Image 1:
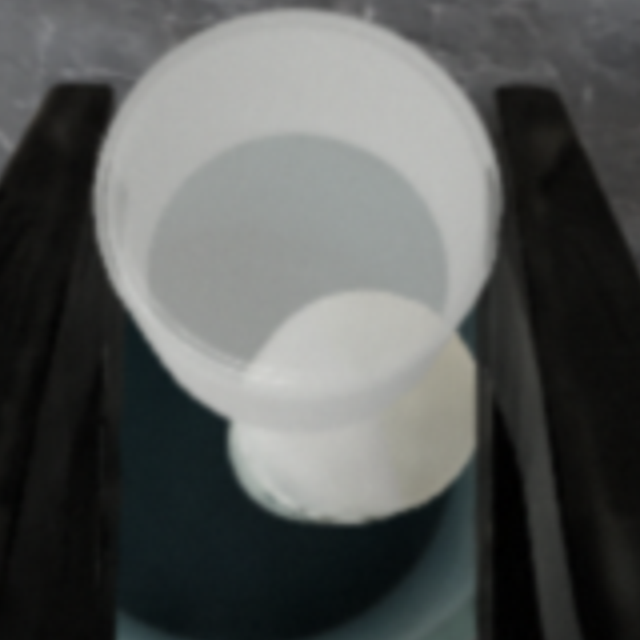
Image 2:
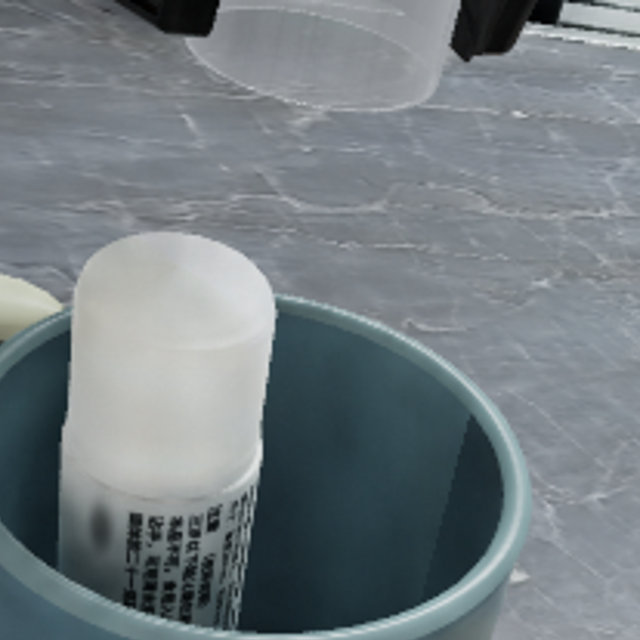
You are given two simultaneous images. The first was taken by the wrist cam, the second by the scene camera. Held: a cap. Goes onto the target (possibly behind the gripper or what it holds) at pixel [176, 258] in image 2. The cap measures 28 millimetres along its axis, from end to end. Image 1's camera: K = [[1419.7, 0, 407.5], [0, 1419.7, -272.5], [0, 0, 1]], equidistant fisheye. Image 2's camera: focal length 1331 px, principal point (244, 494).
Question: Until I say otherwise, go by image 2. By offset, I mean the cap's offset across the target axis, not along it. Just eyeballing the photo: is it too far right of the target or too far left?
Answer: It's too far right.

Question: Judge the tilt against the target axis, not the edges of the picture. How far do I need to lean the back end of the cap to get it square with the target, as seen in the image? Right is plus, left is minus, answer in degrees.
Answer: -3.6°

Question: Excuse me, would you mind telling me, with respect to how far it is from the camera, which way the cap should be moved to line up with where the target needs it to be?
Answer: Farther from the camera

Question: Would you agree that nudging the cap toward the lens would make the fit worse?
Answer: Yes

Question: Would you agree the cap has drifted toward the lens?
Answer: Yes
